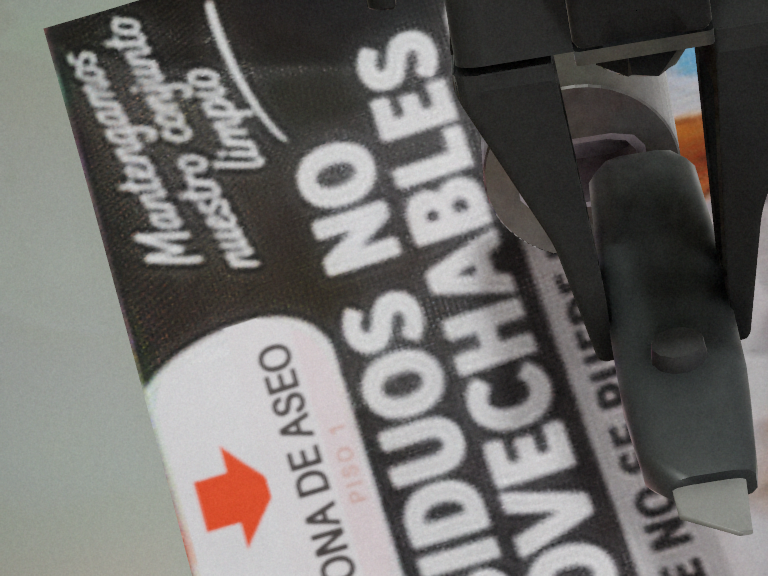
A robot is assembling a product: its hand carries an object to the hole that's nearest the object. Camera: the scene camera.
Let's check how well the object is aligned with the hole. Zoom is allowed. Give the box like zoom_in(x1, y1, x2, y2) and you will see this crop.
zoom_in(378, 100, 768, 490)
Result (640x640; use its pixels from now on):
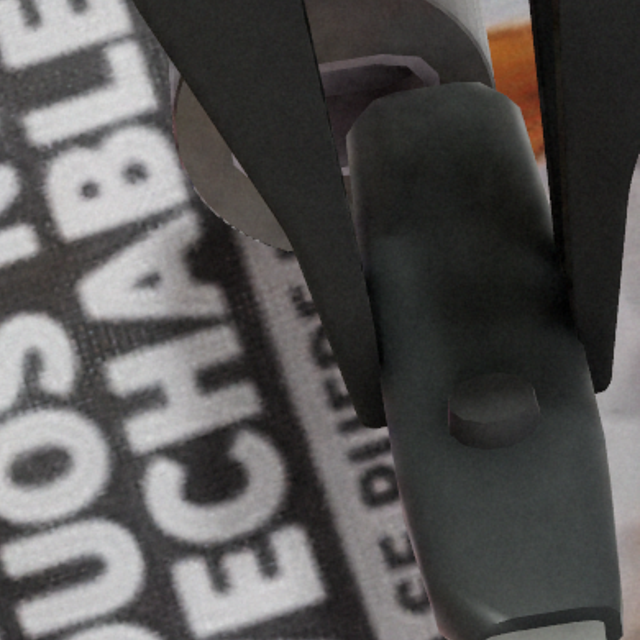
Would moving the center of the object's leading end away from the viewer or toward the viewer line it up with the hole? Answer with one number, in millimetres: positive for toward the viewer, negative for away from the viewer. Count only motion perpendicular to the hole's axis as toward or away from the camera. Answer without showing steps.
-3.6
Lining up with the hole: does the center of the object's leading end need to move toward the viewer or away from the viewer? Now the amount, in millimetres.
away, 3.6 mm
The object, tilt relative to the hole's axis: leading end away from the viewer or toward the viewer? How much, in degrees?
toward, 1°
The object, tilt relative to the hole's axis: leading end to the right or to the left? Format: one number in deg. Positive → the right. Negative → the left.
-1
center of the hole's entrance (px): x=335, y=119
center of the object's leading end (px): x=430, y=116
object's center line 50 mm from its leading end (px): x=467, y=307
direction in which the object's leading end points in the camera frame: [-0.03, -0.54, 0.84]
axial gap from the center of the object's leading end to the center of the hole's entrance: 8.8 mm
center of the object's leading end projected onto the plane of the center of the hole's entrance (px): x=425, y=85
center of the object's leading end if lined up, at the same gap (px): x=339, y=150
